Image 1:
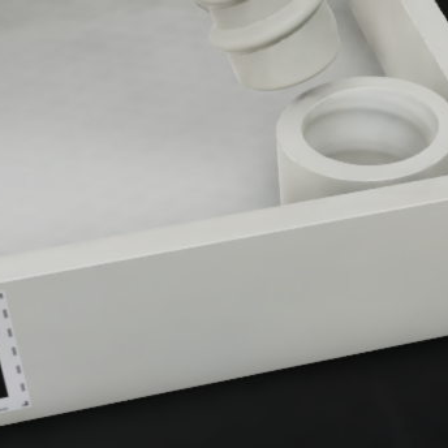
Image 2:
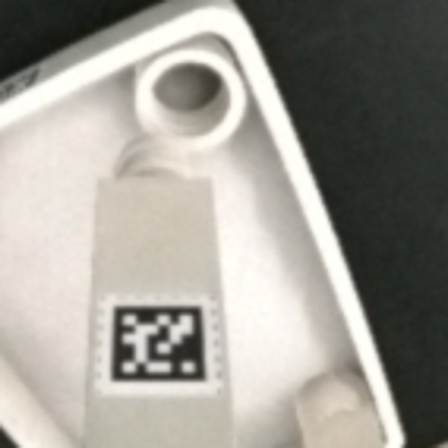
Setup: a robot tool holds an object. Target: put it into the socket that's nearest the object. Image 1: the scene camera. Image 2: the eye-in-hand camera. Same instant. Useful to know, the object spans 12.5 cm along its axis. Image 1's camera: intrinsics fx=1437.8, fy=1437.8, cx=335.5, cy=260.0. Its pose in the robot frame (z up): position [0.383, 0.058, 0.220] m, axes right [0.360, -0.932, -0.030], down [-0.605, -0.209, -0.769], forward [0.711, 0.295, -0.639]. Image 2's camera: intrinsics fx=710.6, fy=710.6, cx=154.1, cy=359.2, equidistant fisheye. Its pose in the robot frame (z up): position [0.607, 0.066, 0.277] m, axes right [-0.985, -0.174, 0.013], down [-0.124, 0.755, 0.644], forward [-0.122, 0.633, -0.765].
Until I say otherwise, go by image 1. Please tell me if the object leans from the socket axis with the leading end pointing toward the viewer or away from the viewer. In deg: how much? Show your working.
Leading end at x=290, y=63
10 mm back along its center line: x=272, y=16
If it were straight, that would be at x=287, y=15
The difference has a component of 1.7 px away from the viewer
At about 2.83 px/mm, that's 1.7 / 2.83 = 0.6 mm
Its back end leans asin(0.6 / 10) = 3° that way, so its leading end points toward the viewer
=> toward, 3°
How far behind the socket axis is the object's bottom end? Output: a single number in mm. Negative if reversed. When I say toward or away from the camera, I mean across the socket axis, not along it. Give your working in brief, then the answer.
Image 1: leading end at x=290, y=63, socket at x=370, y=125
Image 2: leading end at x=153, y=157, socket at x=189, y=100
Let g be the gap along the axis, d the offset away from image 1's camera, and s the offset to the right in image 1
s ≈ -14.0 mm
In image 1 it looks 11.7 mm out along the axis: 0.83 g + 0.56 d + 0.02 s = 11.7
In image 2 it looks -13.6 mm across the axis (right is positive): -1.0 d - 0.03 s = -13.6
Solving: g = 5.0 mm, d = 14.0 mm
=> 14.0
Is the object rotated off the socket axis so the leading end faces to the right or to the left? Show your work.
Leading end at x=290, y=63
10 mm back along its center line: x=272, y=16
If it were straight, that would be at x=287, y=15
The difference has a component of 15.2 px to the left
At about 5.57 px/mm, that's 15.2 / 5.57 = 2.7 mm
Its back end leans asin(2.7 / 10) = 16° that way, so its leading end points to the right
=> right
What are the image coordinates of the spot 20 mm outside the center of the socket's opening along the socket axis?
x=368, y=27
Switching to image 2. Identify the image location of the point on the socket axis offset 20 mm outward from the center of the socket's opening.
x=194, y=124
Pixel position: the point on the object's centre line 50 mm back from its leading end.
x=155, y=285
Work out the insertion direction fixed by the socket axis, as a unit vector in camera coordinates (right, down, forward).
[-0.01, -0.64, 0.76]
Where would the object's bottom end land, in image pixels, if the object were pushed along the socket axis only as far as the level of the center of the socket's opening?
x=153, y=151
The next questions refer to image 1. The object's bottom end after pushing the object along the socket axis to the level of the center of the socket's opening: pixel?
x=291, y=85
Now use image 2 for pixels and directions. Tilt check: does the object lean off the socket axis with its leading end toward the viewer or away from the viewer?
toward
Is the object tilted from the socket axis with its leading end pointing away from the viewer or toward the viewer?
toward
